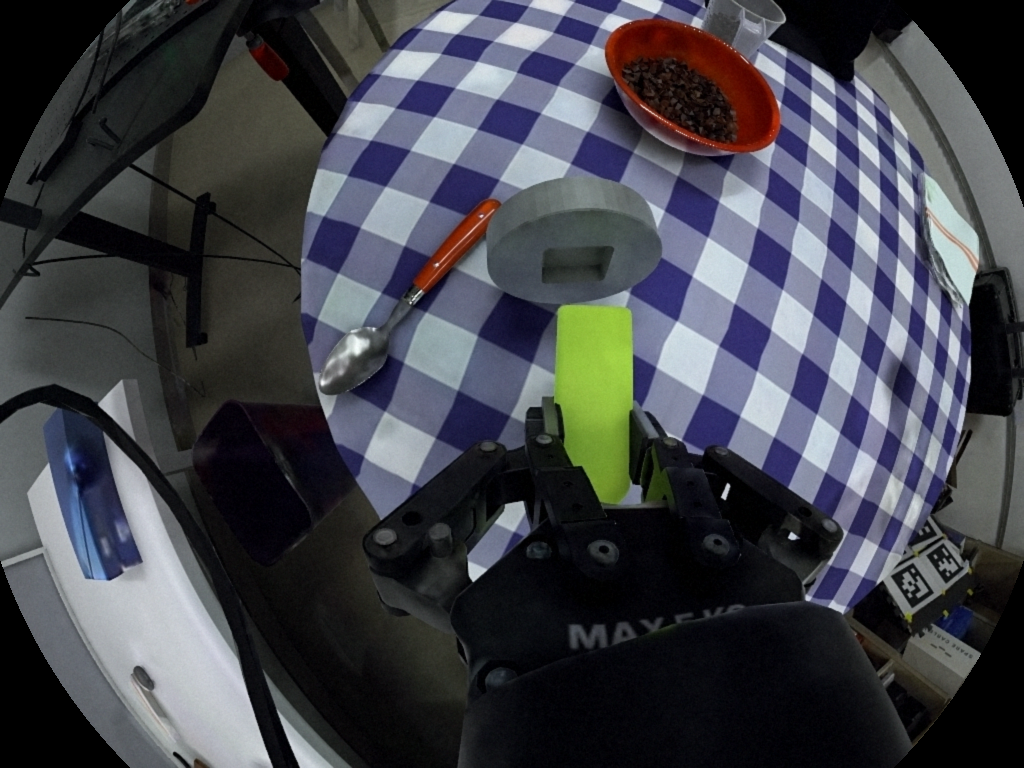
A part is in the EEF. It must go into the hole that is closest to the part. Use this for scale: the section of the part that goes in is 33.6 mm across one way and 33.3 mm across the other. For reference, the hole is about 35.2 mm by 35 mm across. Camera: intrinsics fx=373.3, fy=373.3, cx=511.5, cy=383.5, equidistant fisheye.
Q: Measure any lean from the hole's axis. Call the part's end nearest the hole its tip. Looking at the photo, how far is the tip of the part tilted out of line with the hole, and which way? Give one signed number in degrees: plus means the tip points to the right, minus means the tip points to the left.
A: 8°

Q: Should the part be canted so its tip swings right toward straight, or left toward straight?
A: Left

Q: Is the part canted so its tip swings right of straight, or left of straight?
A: Right

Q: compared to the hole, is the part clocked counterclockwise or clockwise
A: counterclockwise

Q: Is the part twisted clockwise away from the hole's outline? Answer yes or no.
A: No

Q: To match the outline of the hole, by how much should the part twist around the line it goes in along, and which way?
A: Clockwise, 5°.

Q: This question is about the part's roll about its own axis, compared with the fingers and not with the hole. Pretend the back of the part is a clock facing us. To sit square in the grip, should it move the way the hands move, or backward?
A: It should move the way the hands move, 7°.

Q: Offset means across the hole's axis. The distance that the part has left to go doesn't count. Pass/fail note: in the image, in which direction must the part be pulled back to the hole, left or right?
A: Left

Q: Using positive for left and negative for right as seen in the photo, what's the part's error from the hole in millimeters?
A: -4.4 mm

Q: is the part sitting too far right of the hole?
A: yes
